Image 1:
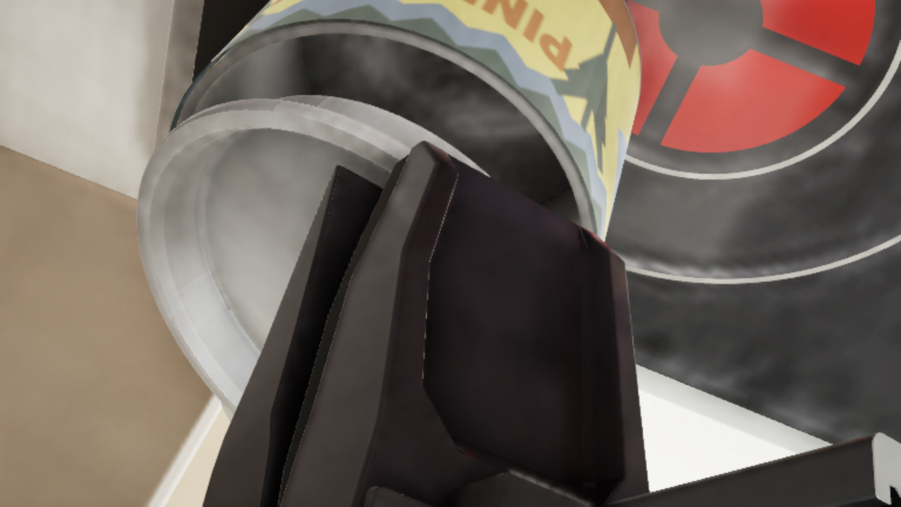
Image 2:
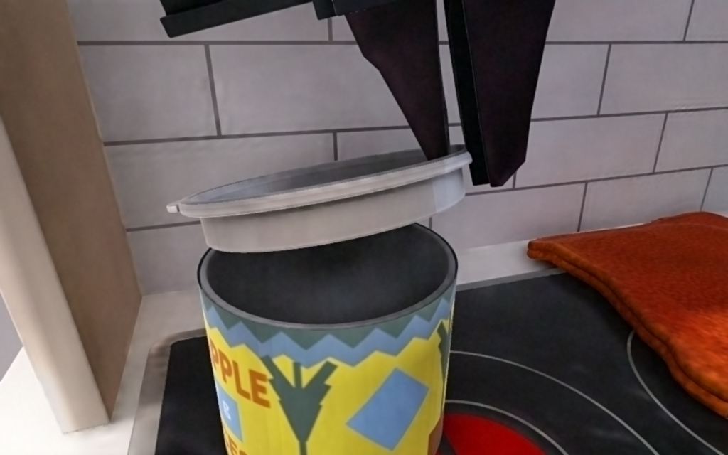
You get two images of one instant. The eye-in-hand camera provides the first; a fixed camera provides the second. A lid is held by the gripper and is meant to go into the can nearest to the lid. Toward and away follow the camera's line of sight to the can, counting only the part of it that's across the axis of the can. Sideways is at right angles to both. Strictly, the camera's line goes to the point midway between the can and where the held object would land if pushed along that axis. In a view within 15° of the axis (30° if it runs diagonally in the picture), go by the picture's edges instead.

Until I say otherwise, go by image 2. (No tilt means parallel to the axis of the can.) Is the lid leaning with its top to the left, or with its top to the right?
Top to the left
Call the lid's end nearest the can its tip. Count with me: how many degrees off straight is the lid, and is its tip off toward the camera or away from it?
11.7 degrees, toward the camera.
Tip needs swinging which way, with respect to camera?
Away from the camera.
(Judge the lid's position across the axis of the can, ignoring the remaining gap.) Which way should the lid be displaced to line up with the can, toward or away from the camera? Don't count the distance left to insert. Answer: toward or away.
away
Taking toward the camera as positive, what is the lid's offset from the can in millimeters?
4.7 mm
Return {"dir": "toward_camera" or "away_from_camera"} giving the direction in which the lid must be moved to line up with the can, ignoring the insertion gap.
{"dir": "away_from_camera"}
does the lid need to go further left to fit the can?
yes
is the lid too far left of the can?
no
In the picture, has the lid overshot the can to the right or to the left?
It has overshot to the right.
